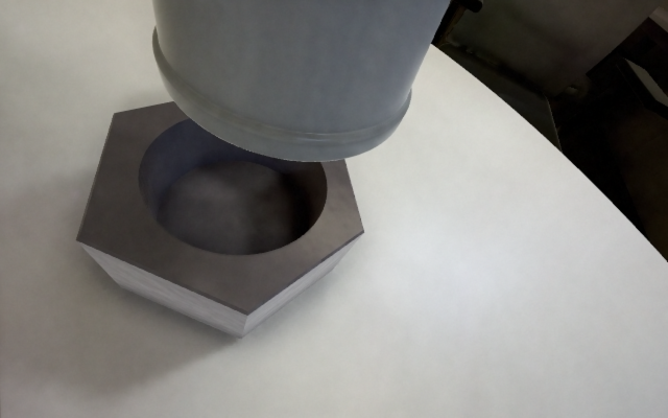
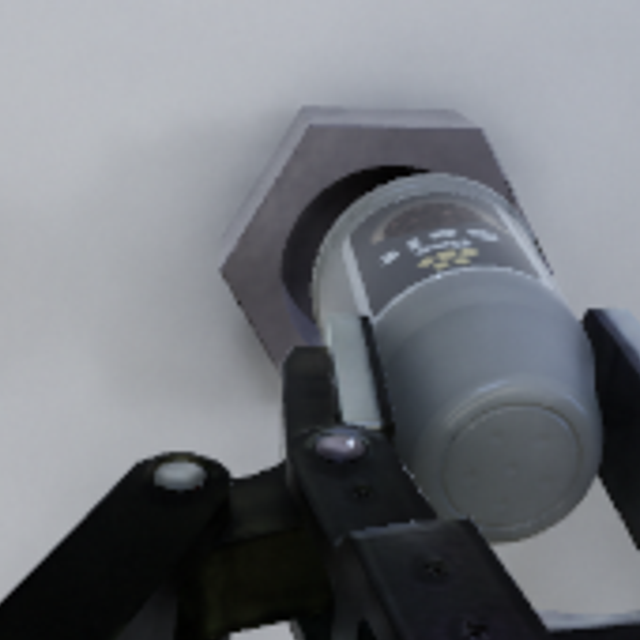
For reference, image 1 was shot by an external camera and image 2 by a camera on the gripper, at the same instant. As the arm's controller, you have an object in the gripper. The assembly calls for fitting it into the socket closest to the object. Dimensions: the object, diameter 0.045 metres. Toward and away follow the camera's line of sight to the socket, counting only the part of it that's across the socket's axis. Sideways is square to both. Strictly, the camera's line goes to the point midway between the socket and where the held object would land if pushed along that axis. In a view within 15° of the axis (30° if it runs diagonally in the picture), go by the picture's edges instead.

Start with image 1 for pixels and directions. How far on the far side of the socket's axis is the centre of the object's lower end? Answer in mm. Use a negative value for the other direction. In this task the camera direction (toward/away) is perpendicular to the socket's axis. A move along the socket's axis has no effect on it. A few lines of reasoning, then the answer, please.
Image 1: leading end at (293, 76), socket at (243, 173)
Image 2: leading end at (426, 283), socket at (390, 273)
Let g be the gap along the axis, d the offset away from image 1's camera, and s the offset to the right in image 1
s ≈ 7.8 mm
In image 1 it looks 19.7 mm out along the axis: 0.63 g + 0.78 d - 0.06 s = 19.7
In image 2 it looks 4.9 mm out along the axis: 0.31 g - 0.57 d - 0.76 s = 4.9
Solving: g = 33.2 mm, d = -0.9 mm
So: -0.9

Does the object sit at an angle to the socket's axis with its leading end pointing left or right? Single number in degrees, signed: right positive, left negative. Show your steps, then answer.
Leading end at (293, 76)
10 mm back along its center line: (300, 21)
If it were straight, that would be at (304, 21)
The difference has a component of 4.2 px left
At about 6.25 px/mm, that's 4.2 / 6.25 = 0.7 mm
Its rear end leans asin(0.7 / 10) = 4° that way, so its leading end points right
So: +4

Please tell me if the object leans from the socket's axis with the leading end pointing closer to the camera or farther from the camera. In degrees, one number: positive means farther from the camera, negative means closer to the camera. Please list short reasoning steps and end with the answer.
Leading end at (293, 76)
10 mm back along its center line: (300, 21)
If it were straight, that would be at (304, 21)
The difference has a component of 0.5 px closer to the camera
At about 2.86 px/mm, that's 0.5 / 2.86 = 0.2 mm
Its rear end leans asin(0.2 / 10) = 1° that way, so its leading end points farther from the camera
So: +1

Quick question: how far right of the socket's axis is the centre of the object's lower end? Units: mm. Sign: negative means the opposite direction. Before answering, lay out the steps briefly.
Leading end at (293, 76), socket at (243, 173)
Gap along the axis ≈ 33.3 mm
Pushed straight in, it lands at (270, 180)
Its miss has a component of 28.5 px right
Scale that way ≈ 3.64 px/mm
Offset = 28.5 / 3.64 = 7.8 mm
So: +7.8
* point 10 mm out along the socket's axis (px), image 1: (245, 148)
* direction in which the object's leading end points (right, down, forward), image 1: [-0.24, 0.52, 0.82]
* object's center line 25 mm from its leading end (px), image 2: (449, 334)
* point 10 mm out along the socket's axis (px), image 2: (396, 286)
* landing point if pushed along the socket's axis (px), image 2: (401, 241)
